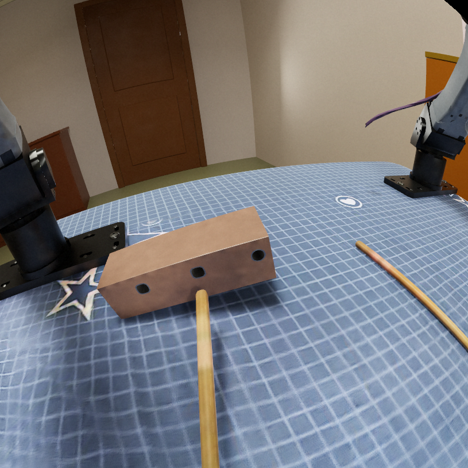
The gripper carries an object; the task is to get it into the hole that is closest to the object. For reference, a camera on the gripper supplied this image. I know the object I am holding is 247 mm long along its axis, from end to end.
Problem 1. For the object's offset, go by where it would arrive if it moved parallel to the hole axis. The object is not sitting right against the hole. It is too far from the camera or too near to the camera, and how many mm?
Too far from the camera, by 2.9 mm.
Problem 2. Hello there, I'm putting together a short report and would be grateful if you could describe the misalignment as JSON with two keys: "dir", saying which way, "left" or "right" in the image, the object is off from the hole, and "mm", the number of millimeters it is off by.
{"dir": "right", "mm": 1.7}
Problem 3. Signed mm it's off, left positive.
-1.7 mm
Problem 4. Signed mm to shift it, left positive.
1.7 mm
